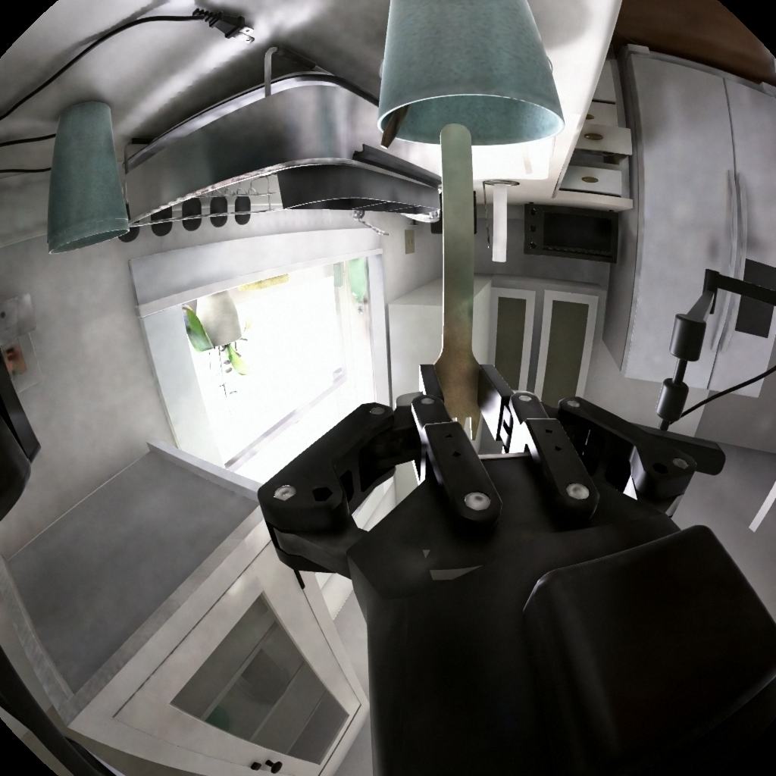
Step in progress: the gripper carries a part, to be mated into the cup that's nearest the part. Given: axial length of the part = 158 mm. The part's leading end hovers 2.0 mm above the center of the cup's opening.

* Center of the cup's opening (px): (471, 125)
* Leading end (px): (454, 124)
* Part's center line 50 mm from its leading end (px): (458, 225)
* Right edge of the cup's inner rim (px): (558, 131)
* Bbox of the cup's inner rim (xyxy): [381, 95, 561, 145]
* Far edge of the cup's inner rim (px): (471, 145)
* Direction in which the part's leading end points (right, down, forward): [-0.03, -0.93, -0.37]
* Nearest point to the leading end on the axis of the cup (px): (471, 129)
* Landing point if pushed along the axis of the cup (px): (454, 120)

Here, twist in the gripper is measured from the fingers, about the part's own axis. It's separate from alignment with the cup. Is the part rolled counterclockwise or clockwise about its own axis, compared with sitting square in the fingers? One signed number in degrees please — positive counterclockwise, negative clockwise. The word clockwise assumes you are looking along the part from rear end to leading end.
-1

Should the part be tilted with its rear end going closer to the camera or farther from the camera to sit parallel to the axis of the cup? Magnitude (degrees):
Farther, 4°

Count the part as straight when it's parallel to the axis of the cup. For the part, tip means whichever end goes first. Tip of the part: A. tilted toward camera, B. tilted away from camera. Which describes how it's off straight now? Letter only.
B

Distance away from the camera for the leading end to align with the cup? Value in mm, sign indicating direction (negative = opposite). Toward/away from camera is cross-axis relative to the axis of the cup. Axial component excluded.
9.1

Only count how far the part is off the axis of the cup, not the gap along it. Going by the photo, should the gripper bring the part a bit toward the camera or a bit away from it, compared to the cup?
A bit away from the camera, 9.1 mm.

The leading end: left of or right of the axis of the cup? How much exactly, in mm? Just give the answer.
Left, 7.6 mm

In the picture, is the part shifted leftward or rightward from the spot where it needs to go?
It's shifted leftward.
